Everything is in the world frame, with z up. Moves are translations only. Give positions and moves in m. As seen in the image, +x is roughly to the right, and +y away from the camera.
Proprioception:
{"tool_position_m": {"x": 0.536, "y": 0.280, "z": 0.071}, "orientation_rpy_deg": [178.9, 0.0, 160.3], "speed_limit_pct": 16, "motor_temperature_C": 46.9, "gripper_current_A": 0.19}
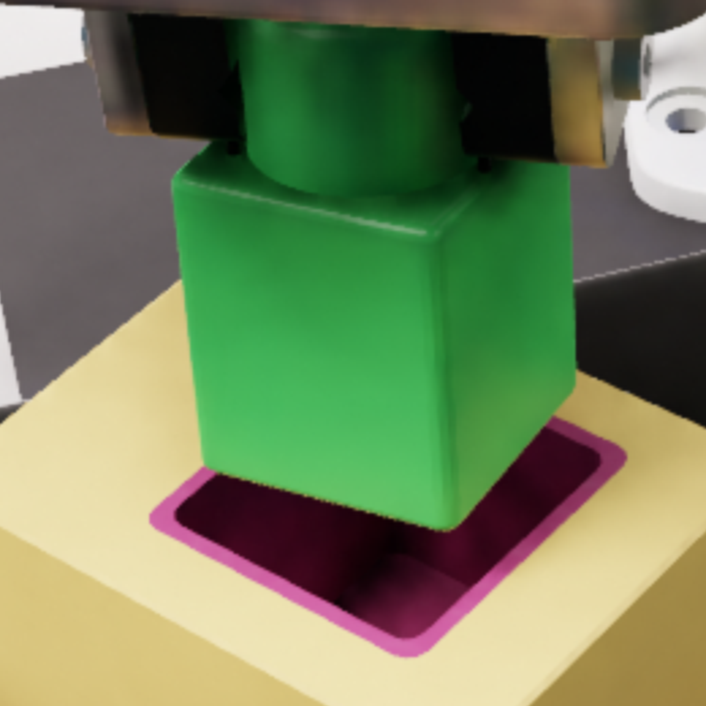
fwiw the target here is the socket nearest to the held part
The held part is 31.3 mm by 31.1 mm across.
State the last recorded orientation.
[178.9, 0.0, 160.3]
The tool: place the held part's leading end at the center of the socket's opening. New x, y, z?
{"x": 0.535, "y": 0.277, "z": 0.065}
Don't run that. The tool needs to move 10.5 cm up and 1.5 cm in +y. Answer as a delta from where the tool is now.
{"x": 0.000, "y": 0.015, "z": 0.105}
